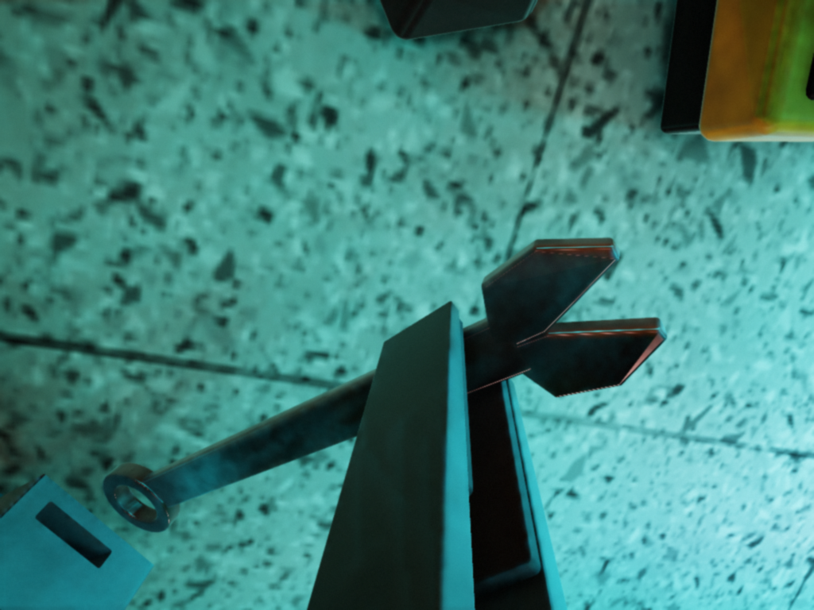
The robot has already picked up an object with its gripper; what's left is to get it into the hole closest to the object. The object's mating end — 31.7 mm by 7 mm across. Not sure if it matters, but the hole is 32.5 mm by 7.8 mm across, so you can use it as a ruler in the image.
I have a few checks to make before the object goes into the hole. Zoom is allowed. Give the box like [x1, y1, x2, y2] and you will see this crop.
[0, 170, 440, 610]
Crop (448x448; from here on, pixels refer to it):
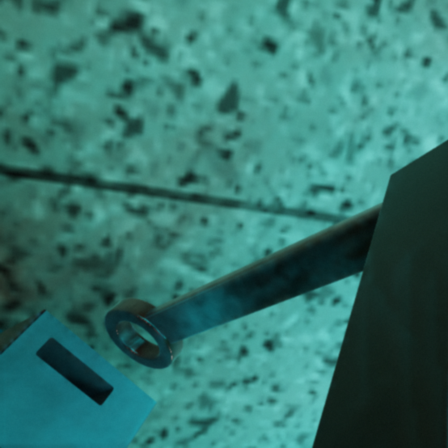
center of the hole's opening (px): [76, 371]
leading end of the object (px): [125, 341]
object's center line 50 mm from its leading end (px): [190, 314]
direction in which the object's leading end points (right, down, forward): [-0.76, 0.40, 0.51]
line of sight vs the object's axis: 25°
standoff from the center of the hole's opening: 6.6 mm
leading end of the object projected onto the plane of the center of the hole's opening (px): [116, 345]
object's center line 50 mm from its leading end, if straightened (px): [201, 309]
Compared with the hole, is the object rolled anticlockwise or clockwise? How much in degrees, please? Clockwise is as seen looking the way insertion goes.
clockwise, 5°
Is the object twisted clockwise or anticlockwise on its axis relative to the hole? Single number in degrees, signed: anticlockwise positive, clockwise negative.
-5
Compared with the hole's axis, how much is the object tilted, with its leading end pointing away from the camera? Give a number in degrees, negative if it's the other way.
5
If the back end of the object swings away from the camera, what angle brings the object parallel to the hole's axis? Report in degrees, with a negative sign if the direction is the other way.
5
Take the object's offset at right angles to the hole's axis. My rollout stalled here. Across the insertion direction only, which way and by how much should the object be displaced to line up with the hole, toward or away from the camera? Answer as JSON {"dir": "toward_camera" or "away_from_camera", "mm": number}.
{"dir": "toward_camera", "mm": 16.9}
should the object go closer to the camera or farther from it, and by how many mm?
closer to the camera, 16.9 mm
